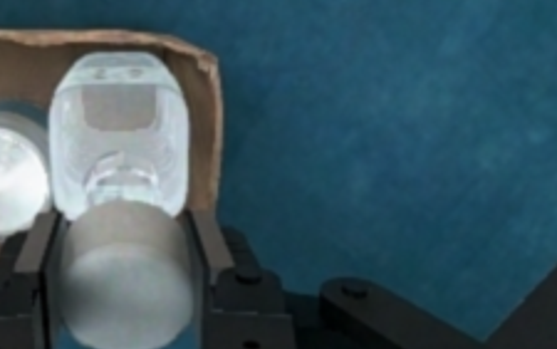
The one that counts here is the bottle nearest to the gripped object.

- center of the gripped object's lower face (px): (125, 254)
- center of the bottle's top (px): (124, 204)
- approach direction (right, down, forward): [-0.02, -0.31, 0.95]
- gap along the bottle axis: 45.5 mm
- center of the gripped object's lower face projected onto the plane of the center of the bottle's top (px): (124, 197)
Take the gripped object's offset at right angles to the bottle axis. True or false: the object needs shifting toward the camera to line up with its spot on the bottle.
False
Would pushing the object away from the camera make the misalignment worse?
No
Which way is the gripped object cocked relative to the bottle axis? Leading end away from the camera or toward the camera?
toward
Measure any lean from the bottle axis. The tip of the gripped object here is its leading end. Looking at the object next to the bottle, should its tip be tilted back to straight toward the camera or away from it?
Its tip should be tilted back away from the camera.
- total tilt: 10 deg
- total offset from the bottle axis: 2.4 mm
